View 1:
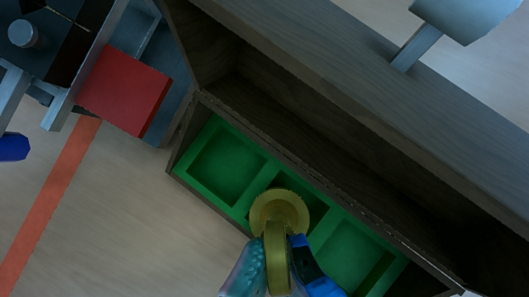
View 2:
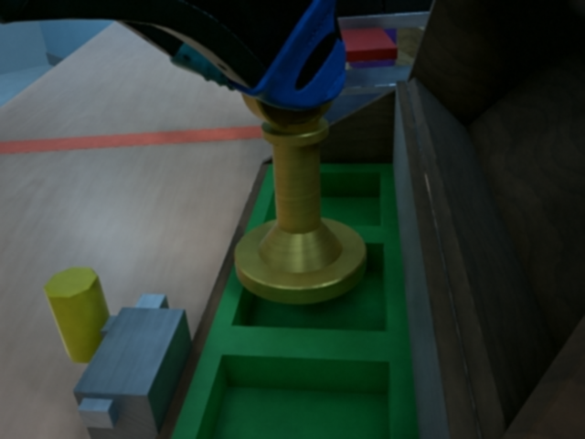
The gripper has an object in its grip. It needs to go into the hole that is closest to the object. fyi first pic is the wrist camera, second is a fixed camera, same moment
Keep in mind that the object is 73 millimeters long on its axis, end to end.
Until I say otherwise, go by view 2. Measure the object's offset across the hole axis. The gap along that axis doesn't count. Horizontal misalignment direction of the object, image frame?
left
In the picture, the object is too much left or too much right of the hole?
Too much left
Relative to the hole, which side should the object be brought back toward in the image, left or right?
Right
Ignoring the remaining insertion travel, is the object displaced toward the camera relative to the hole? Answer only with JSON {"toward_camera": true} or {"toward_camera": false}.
{"toward_camera": false}
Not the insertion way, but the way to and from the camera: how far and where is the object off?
3.8 mm too far from the camera
